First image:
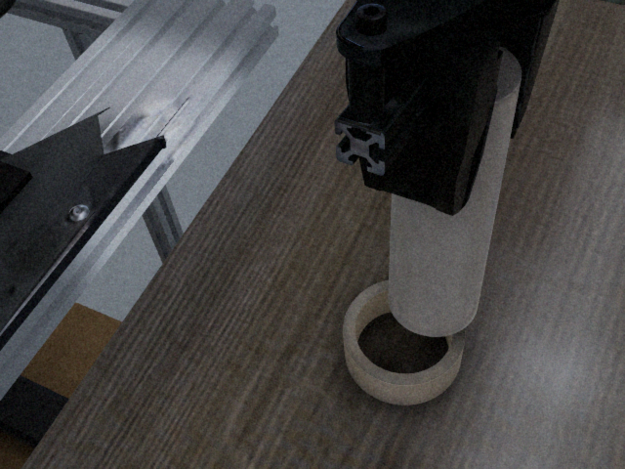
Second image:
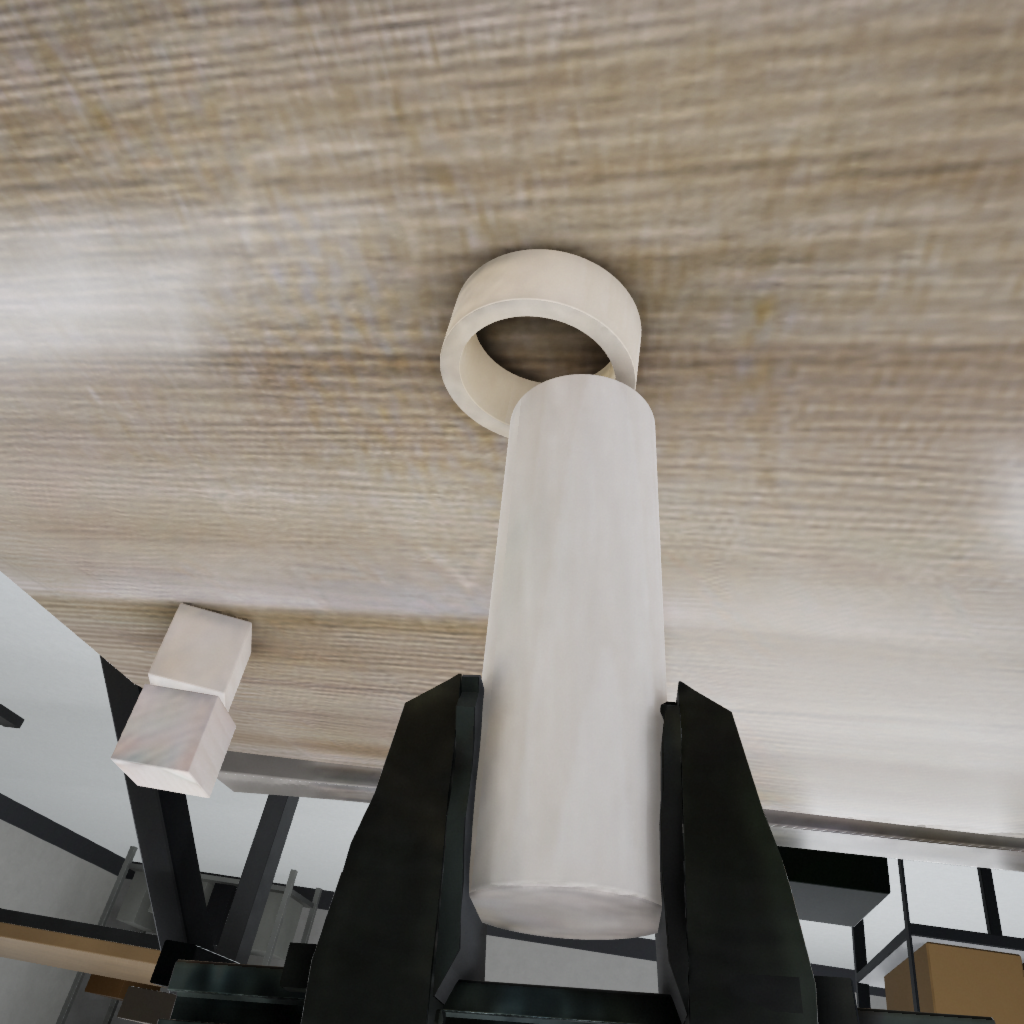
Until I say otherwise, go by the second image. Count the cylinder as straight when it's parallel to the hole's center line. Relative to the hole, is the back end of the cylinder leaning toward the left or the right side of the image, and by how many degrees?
Toward the right side, 5 degrees
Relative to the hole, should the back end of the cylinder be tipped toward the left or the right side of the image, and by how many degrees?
Toward the left side, 5 degrees
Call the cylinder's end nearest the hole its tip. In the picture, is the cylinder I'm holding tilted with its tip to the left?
Yes
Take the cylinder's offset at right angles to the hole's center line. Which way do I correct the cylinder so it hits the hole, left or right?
left
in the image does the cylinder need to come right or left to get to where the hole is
left
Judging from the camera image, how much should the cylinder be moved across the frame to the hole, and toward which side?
11.0 mm toward the left
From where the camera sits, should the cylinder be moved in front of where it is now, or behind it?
in front
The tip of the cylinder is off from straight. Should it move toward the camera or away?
toward
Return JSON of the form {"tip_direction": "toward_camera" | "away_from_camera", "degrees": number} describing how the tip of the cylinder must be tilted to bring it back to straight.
{"tip_direction": "toward_camera", "degrees": 2}
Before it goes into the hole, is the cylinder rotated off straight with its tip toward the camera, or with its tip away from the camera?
It's rotated with its tip away from the camera.
